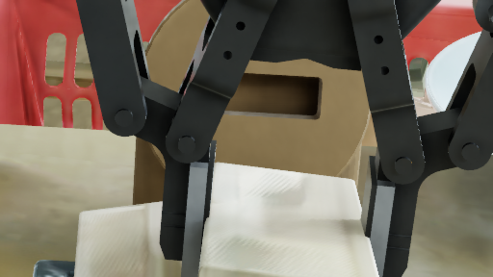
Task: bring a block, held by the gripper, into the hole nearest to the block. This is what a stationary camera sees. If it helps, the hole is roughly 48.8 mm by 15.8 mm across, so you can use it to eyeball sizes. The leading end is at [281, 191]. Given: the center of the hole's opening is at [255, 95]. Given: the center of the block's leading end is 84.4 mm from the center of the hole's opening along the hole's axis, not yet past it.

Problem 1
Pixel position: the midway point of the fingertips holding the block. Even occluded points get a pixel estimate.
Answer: [281, 264]
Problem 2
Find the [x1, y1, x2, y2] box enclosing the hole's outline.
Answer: [187, 69, 322, 120]
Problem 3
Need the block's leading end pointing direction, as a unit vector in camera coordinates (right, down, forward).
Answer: [0.01, -0.17, 0.99]
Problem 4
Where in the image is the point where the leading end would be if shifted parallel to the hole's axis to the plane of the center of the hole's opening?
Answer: [268, 159]
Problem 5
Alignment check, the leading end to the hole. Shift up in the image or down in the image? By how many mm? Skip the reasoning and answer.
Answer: 24 mm up
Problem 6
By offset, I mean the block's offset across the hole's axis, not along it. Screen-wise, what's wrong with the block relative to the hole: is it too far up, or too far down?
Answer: It's too far down on the screen.
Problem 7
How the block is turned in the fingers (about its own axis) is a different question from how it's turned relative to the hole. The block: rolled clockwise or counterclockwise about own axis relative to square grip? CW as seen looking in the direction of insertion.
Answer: clockwise
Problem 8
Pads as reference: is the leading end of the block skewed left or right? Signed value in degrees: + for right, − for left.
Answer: 0
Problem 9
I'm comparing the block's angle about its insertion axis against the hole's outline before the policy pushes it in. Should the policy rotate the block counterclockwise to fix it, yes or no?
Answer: Yes.
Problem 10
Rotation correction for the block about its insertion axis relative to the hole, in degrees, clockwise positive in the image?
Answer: -4
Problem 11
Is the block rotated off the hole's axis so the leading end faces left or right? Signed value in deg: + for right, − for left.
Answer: 3
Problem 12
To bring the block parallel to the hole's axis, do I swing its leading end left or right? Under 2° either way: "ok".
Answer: left
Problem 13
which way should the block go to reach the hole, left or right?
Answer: left
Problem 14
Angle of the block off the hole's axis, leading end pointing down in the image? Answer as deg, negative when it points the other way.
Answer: -3
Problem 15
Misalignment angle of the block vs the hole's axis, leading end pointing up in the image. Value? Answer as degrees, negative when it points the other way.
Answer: 3
